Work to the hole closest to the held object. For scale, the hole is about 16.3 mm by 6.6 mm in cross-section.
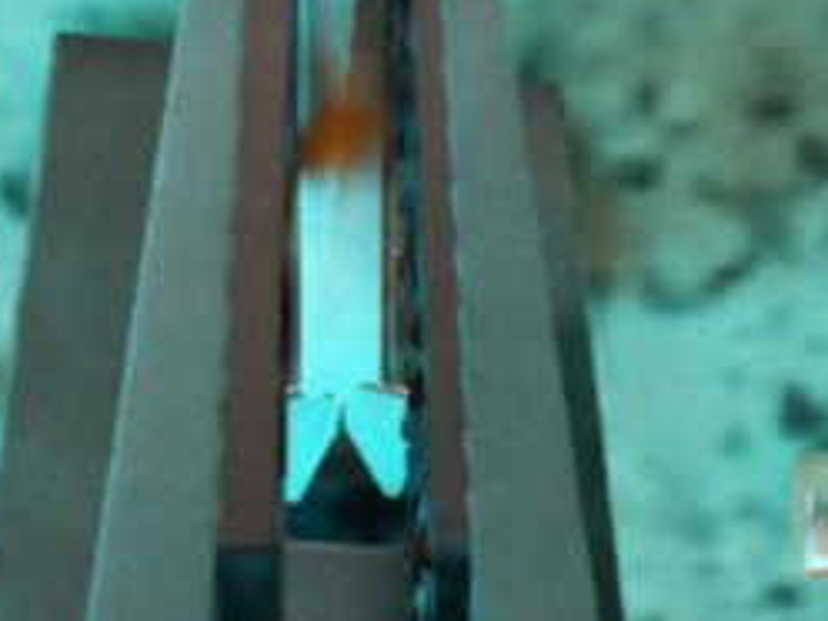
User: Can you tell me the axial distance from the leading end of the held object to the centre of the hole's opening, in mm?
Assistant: 5
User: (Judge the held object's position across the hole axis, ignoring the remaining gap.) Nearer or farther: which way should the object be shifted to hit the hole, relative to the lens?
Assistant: Farther
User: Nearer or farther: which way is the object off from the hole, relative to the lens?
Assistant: Nearer
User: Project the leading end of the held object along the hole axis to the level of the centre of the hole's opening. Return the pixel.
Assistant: (331, 527)
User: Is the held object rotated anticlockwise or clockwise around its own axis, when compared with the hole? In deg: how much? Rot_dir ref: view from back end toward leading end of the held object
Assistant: 1.1 degrees anticlockwise
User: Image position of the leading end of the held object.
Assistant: (342, 481)
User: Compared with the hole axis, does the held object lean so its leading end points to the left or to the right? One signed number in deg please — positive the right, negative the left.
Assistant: 8.7
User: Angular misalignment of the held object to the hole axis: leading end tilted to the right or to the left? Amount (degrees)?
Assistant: 8.7 degrees right
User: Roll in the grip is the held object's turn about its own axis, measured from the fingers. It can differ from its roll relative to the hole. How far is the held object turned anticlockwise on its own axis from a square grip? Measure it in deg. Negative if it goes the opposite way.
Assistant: 1.5
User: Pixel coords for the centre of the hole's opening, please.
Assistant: (378, 514)
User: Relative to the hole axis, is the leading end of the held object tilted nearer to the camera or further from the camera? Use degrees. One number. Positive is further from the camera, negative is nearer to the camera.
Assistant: -0.1
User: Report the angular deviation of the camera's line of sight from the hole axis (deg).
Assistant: 41.8
